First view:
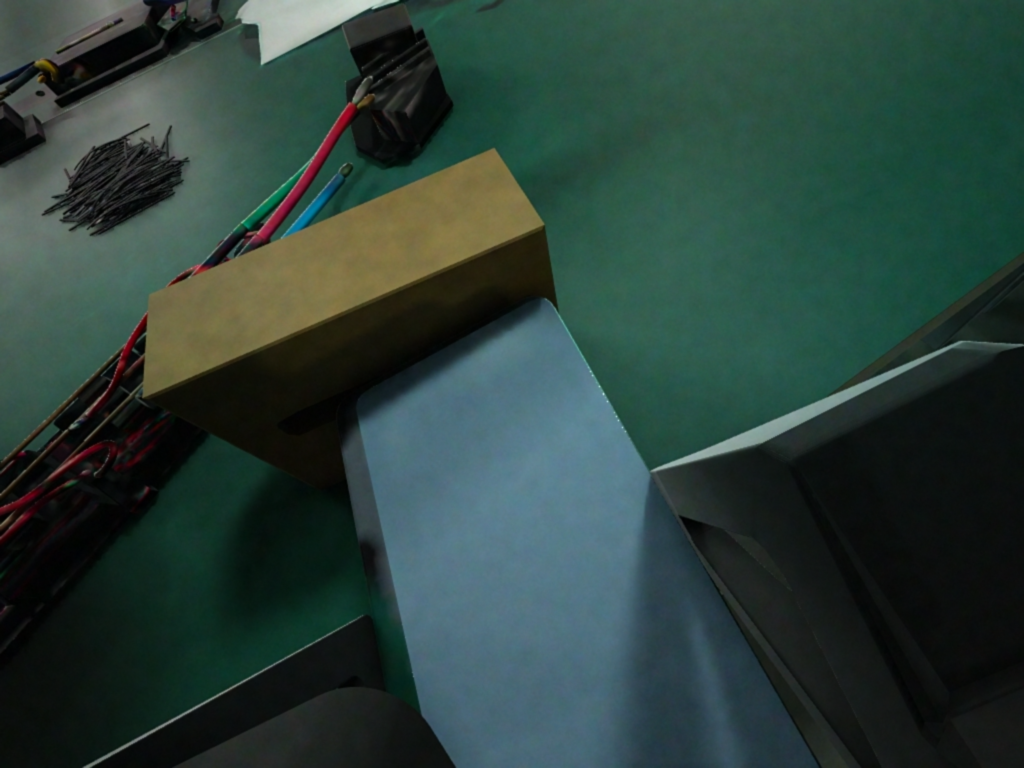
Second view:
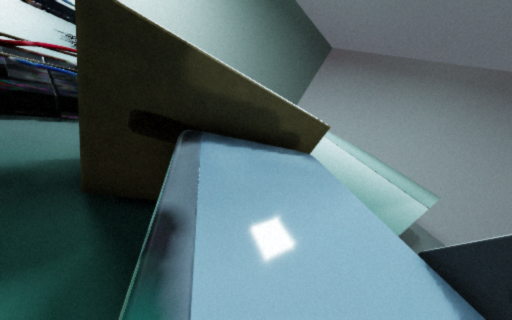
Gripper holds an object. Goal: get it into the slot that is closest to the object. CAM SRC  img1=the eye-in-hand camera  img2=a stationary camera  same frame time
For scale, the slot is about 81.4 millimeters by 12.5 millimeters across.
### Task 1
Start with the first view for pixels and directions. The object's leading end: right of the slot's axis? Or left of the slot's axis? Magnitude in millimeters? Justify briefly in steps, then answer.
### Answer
Leading end at [438, 350], slot at [396, 381]
Gap along the axis ≈ 0.5 mm
Pushed straight in, it lands at [437, 349]
Its miss has a component of 49.4 px right
Scale that way ≈ 3.11 px/mm
Offset = 49.4 / 3.11 = 15.9 mm
Answer: Right, 15.9 mm
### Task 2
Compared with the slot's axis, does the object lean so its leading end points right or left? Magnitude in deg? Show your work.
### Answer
Leading end at [438, 350]
50 mm back along its center line: [488, 489]
If it were straight, that would be at [490, 490]
The difference has a component of 1.6 px left
At about 3.81 px/mm, that's 1.6 / 3.81 = 0.4 mm
Its tail end leans asin(0.4 / 50) = 0° that way
Answer: 0 degrees
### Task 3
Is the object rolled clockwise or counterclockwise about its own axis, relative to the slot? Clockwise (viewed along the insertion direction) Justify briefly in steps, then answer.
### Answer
Across its leading end, its midline runs from [345, 401] to [535, 297]
Matched to the slot, that would run from [336, 394] to [538, 306]
So it's rolled about 8° counterclockwise
Answer: Counterclockwise
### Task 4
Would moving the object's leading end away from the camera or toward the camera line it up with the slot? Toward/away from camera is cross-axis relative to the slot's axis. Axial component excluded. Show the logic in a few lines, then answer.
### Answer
The first view: leading end at [438, 350], slot at [396, 381]
The second view: leading end at [254, 146], slot at [221, 146]
Let g be the gap along the axis, d the offset away from the first view's camera, and s the offset to the right in the first view
s ≈ 15.9 mm
In the first view it looks -5.9 mm out along the axis: 0.81 g + 0.59 d - 0.04 s = -5.9
In the second view it looks 18.4 mm across the axis (right is positive): -0.63 d + 0.78 s = 18.4
Solving: g = 0.4 mm, d = -9.5 mm
Answer: Away
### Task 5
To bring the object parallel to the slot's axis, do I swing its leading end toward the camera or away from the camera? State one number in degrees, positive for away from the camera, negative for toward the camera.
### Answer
-1
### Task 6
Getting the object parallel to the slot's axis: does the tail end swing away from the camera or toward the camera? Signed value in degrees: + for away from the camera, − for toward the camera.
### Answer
+1
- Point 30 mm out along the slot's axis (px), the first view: [419, 459]
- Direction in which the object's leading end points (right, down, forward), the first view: [-0.35, -0.77, 0.53]
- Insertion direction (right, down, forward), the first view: [-0.36, -0.78, 0.51]
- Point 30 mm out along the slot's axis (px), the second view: [227, 185]
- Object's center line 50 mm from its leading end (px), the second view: [294, 222]
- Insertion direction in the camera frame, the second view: [-0.26, -0.57, 0.78]
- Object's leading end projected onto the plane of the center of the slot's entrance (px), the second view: [253, 146]
